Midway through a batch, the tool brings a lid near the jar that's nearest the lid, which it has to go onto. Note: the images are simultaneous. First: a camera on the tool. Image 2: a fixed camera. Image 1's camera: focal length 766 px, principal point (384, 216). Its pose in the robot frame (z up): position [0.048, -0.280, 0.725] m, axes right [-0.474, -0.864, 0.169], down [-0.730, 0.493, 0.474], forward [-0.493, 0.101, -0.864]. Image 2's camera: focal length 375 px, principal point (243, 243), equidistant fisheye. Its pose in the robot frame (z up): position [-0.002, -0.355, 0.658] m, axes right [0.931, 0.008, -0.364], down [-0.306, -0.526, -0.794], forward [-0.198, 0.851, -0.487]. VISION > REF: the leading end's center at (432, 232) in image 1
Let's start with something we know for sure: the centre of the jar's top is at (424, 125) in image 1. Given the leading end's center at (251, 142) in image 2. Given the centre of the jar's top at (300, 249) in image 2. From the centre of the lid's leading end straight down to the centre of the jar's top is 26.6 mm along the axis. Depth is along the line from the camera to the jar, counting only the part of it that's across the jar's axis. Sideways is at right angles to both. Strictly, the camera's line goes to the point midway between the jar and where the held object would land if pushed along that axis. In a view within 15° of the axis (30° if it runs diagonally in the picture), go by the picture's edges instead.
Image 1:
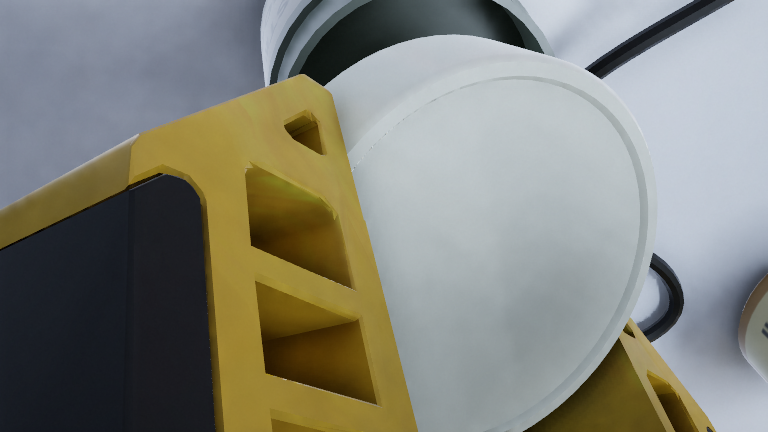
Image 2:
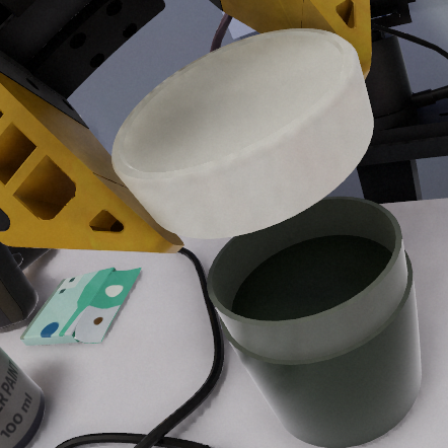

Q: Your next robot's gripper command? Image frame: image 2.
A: Swing the lid's rear end 4° to the right and 16° away from the viewer, pivoting on its leading end. Shift the lid 2 mm to the right and 7 mm toward the viewer. Then guide it straight on.
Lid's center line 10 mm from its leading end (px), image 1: (470, 261)
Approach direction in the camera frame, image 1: [-0.17, -0.47, 0.86]
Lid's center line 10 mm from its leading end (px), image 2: (233, 106)
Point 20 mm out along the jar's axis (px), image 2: (272, 175)
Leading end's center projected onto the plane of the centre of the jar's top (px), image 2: (288, 238)
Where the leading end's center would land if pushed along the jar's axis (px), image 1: (397, 155)
